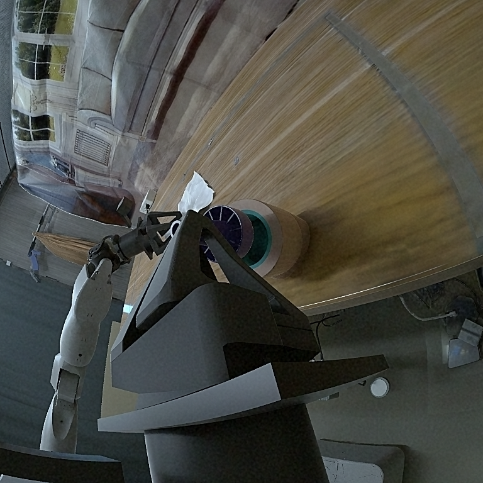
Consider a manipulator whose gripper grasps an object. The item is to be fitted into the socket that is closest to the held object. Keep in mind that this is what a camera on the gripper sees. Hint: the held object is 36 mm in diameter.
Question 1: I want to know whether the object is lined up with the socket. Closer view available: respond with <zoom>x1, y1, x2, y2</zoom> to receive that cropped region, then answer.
<zoom>200, 200, 300, 300</zoom>
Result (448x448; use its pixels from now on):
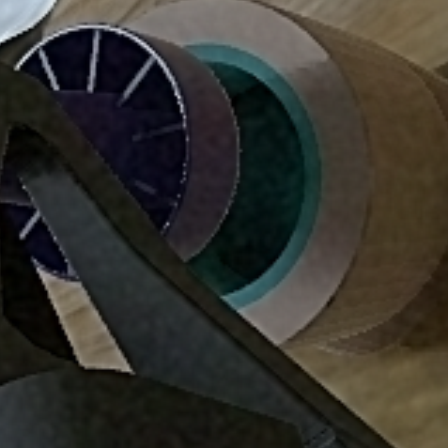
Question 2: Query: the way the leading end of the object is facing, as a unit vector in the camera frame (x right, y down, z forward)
[0.54, 0.03, 0.84]
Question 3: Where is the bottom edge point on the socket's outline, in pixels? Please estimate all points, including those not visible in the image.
x=189, y=298
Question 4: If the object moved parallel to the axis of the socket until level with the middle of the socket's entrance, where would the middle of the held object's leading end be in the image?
x=200, y=162
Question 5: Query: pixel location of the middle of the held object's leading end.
x=144, y=157
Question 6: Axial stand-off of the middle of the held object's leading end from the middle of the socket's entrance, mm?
16 mm
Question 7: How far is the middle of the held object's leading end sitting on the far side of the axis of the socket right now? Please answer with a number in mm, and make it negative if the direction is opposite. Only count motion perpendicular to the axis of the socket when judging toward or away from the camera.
0
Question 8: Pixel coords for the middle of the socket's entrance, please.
x=197, y=179
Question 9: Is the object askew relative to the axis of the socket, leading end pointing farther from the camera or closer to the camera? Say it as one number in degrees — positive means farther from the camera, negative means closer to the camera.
-1
